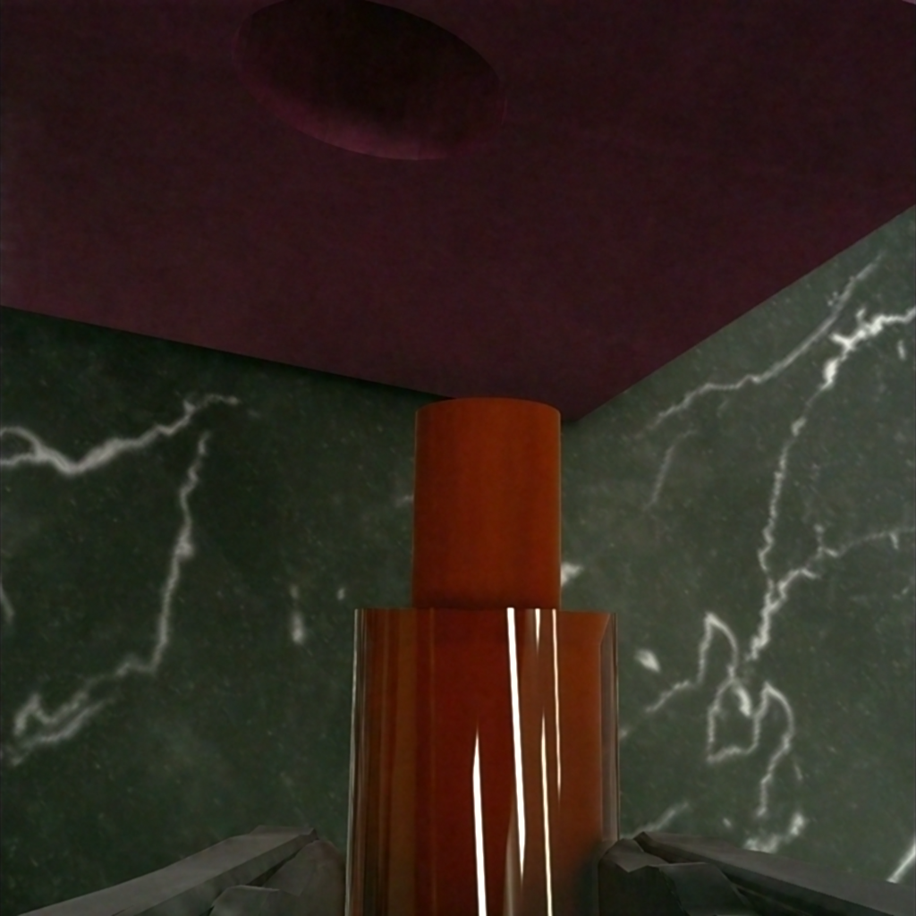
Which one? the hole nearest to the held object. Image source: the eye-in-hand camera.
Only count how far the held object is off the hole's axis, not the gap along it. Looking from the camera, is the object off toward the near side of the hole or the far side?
Near side
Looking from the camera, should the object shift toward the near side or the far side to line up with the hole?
Far side
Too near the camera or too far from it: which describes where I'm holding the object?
Too near the camera.
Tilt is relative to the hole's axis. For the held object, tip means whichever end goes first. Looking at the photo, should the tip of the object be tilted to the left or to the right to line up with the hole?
To the right.
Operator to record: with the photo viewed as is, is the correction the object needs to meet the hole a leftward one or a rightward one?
Leftward
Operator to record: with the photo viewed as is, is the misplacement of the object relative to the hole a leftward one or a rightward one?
Rightward
